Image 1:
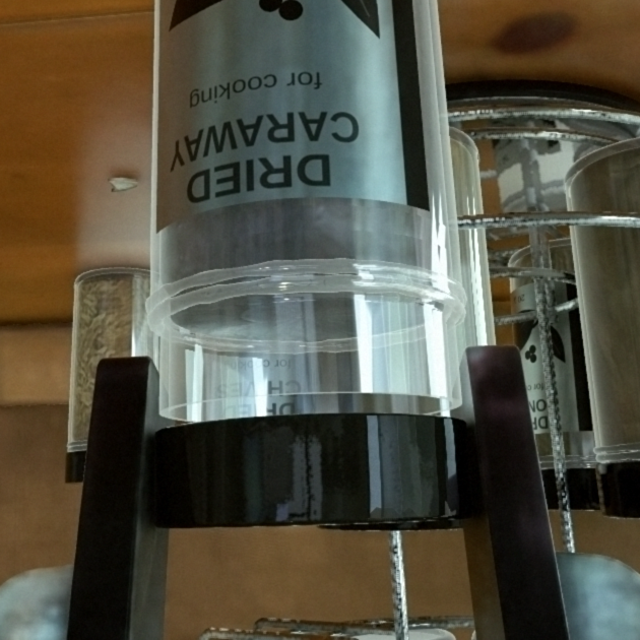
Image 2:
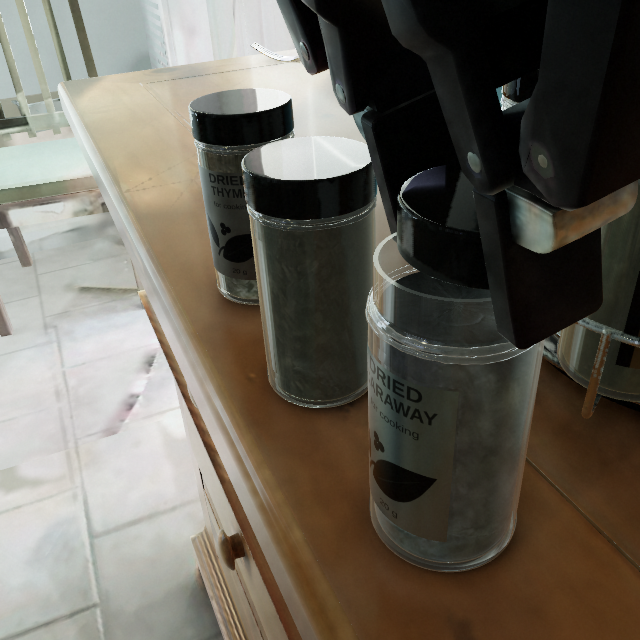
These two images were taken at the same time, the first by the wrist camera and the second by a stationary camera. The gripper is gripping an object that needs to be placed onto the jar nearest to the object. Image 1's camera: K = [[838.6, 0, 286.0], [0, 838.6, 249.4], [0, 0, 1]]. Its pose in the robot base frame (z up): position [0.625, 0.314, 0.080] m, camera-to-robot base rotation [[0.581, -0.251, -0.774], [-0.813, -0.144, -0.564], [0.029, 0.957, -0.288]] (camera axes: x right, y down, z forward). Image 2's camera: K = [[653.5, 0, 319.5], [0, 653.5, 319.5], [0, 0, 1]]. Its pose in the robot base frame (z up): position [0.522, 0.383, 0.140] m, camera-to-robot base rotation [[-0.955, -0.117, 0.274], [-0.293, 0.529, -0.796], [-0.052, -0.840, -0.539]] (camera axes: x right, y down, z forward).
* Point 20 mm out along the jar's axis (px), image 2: (465, 174)
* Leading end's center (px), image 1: (310, 430)
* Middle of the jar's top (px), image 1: (310, 411)
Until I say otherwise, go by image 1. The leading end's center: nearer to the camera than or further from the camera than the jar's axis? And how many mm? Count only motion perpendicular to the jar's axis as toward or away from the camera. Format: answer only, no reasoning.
Further, 8.5 mm
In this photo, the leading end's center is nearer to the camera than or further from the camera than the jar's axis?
Further
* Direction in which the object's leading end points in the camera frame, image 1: [-0.03, -0.95, 0.30]
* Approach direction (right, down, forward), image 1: [-0.03, -0.96, 0.29]
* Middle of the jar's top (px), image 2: (459, 257)
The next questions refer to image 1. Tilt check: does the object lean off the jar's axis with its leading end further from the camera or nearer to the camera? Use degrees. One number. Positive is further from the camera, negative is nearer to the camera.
0.5
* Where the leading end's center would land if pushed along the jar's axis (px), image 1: (309, 417)
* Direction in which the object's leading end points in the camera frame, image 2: [0.06, 0.84, 0.54]
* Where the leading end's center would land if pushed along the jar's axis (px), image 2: (491, 250)
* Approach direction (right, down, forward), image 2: [0.05, 0.84, 0.54]
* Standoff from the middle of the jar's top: 1.8 mm
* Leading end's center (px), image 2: (492, 243)
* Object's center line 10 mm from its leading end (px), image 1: (313, 503)
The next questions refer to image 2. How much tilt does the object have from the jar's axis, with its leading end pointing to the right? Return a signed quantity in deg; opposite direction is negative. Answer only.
0.4
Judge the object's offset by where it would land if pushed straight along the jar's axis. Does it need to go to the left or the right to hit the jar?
left
